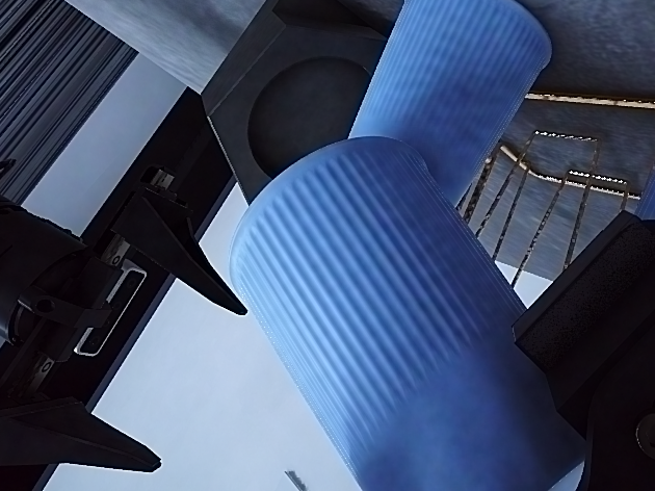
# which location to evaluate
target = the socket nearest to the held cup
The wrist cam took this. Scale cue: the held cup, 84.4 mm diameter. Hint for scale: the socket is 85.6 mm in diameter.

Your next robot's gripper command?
Tilt the held cup's tail end 8 deg left and 11 deg up in the image, pivoting on its leading end. Move the held cup 27 mm right and 11 mm down in the image. Then guide it straight in.
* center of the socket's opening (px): (321, 125)
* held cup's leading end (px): (337, 227)
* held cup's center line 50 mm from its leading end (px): (407, 332)
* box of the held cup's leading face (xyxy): [226, 134, 427, 309]
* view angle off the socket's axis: 29 deg
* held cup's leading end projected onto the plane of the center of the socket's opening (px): (275, 116)
